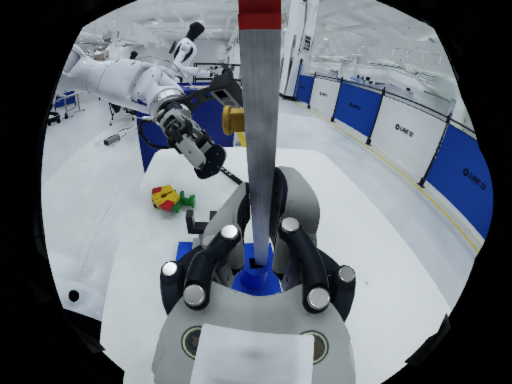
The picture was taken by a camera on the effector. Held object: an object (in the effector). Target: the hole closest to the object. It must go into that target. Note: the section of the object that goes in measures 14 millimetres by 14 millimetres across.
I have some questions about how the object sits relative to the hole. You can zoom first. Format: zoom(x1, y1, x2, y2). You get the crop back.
zoom(210, 210, 310, 310)
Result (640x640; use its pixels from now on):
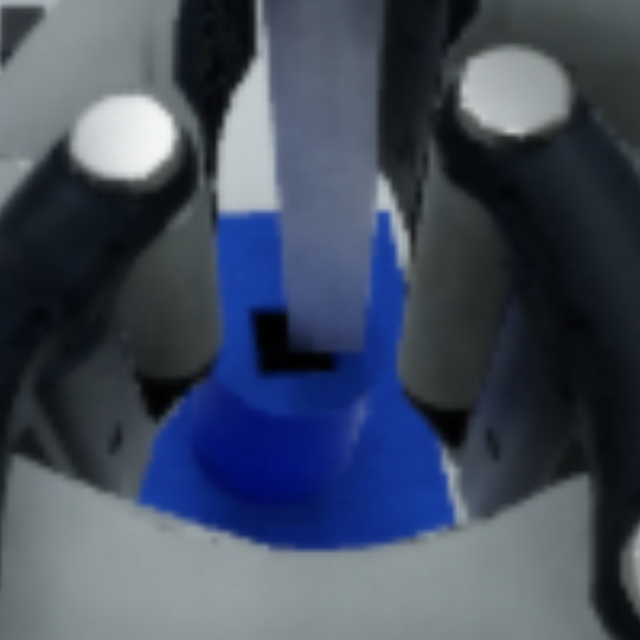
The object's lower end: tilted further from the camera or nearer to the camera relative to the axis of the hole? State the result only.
Further
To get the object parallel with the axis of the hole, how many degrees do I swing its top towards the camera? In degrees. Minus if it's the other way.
-17
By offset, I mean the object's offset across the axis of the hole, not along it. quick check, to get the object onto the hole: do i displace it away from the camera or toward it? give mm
toward the camera, 4 mm
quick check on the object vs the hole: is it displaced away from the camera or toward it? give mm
away from the camera, 4 mm
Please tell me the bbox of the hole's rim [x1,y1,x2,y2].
[251, 307, 336, 373]
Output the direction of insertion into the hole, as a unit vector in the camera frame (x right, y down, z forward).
[-0.13, 0.80, 0.58]
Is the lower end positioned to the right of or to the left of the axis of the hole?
Right
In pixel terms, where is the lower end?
(327, 318)
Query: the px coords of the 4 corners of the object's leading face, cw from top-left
(292, 284), (364, 286), (362, 353), (289, 351)
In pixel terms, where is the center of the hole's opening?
(293, 339)
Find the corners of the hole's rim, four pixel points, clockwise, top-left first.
(251, 309), (326, 307), (336, 370), (258, 373)
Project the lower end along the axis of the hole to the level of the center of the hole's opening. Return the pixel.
(324, 330)
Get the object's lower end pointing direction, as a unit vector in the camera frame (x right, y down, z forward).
[0.02, 0.62, 0.78]
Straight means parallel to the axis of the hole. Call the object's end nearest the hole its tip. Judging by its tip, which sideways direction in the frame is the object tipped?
Right
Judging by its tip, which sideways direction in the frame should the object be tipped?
Left
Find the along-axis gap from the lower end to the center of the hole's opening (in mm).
4 mm
